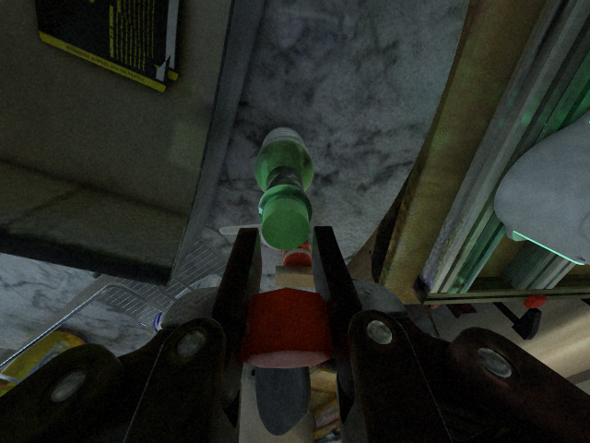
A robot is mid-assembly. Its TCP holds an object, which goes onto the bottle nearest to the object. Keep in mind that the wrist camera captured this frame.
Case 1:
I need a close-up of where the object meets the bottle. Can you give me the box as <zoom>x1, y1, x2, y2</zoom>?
<zoom>170, 180, 390, 400</zoom>
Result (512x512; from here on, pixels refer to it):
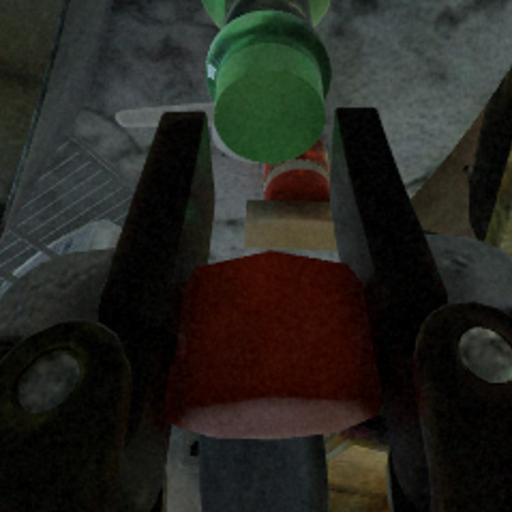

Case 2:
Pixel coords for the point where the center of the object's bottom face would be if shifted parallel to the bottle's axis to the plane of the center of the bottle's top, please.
(269,126)

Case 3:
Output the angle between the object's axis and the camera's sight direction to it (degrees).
69°

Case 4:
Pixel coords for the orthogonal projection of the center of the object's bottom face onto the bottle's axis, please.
(274,287)

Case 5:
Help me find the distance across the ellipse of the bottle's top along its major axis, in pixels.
113 px

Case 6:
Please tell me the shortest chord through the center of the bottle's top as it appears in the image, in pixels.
94 px

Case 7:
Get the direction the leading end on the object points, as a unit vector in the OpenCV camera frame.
[-0.04, -0.72, 0.69]

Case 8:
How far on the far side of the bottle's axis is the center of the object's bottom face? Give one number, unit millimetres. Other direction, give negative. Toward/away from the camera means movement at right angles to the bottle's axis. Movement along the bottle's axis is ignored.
1.6

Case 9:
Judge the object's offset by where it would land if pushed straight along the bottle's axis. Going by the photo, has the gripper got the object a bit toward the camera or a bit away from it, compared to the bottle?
A bit away from the camera, 1.6 mm.

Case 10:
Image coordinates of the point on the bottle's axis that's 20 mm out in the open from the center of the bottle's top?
(271,190)

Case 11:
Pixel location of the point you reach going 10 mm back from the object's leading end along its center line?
(274,384)

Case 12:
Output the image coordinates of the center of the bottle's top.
(269,119)

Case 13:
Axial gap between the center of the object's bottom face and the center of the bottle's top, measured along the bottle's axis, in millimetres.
37.8 mm

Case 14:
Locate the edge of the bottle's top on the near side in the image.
(268,69)

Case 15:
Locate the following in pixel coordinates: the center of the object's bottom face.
(273,295)

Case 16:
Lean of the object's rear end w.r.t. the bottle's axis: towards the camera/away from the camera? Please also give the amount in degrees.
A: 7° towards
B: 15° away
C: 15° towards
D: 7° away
B
